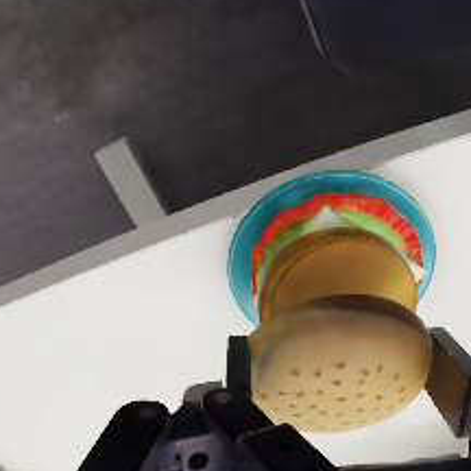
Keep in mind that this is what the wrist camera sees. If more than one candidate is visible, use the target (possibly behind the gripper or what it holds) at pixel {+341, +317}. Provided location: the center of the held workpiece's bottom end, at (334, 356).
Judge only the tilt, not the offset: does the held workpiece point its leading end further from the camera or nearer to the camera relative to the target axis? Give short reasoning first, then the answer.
If it were straight, the held workpiece would be seen about 46° from end-on
It's seen about 56° from end-on
Its rear end leans 56 - 46 = 10° further from the camera, so its leading end points nearer to the camera
Answer: nearer
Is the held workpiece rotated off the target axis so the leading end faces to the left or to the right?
right
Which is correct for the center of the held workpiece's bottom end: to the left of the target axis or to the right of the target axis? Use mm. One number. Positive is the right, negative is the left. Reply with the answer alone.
-5.6
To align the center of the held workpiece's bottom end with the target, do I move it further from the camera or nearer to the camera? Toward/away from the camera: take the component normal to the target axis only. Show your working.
Leading end at (334, 356), target at (341, 317)
Gap along the axis ≈ 27.9 mm
Pushed straight on, it lands at (324, 307)
Its miss has a component of 13.6 px nearer to the camera
Scale that way ≈ 1.9 px/mm
Offset = 13.6 / 1.9 = 7.2 mm
Answer: further
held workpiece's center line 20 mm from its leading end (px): (342, 405)
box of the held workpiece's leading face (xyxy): [238, 291, 426, 404]
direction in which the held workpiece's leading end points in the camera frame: [-0.02, -0.73, 0.69]
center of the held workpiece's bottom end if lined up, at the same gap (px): (352, 366)
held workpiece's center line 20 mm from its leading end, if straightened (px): (342, 399)
